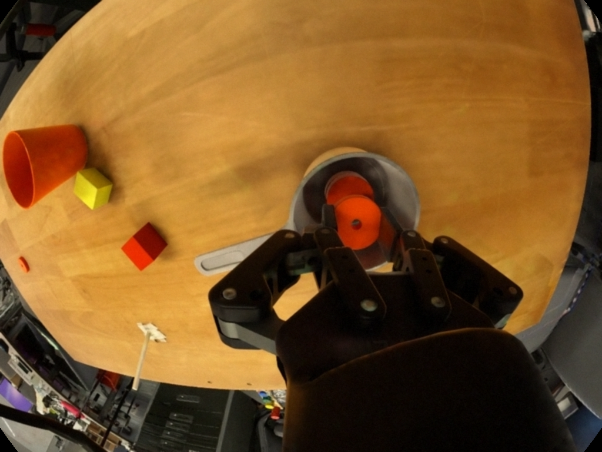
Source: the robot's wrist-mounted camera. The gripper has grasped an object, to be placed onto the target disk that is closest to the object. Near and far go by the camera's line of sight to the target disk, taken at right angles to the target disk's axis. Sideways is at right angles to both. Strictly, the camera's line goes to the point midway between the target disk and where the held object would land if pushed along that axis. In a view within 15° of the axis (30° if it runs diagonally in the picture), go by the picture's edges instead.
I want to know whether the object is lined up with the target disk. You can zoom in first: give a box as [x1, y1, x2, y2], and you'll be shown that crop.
[290, 150, 410, 270]
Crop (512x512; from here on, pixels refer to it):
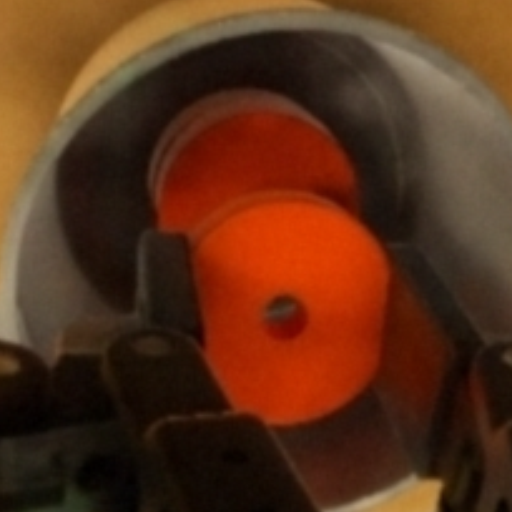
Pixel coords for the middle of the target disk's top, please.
[260, 211]
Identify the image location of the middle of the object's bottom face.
[275, 299]
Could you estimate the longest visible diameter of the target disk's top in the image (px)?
204
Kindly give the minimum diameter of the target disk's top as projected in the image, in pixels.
188
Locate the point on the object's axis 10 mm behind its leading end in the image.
[287, 315]
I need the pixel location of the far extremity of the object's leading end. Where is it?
[313, 395]
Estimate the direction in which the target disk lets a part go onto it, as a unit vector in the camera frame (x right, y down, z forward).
[0.03, -0.45, 0.89]
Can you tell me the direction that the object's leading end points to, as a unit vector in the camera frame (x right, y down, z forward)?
[0.02, -0.28, 0.96]
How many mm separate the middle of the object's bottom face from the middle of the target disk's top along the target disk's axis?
21 mm
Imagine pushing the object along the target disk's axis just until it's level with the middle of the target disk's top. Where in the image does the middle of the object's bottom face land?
[258, 250]
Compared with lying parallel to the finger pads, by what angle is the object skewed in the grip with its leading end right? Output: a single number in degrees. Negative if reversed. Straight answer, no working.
-0.3
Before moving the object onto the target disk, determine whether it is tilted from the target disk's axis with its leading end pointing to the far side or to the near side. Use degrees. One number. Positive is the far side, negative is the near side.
9.7
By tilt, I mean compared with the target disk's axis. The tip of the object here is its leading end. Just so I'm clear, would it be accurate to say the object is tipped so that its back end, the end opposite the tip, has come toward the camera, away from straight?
Yes
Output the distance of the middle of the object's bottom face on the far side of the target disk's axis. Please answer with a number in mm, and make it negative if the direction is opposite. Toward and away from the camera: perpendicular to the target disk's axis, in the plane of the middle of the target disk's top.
7
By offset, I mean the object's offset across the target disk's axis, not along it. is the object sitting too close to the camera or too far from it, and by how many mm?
too far from the camera, 7 mm
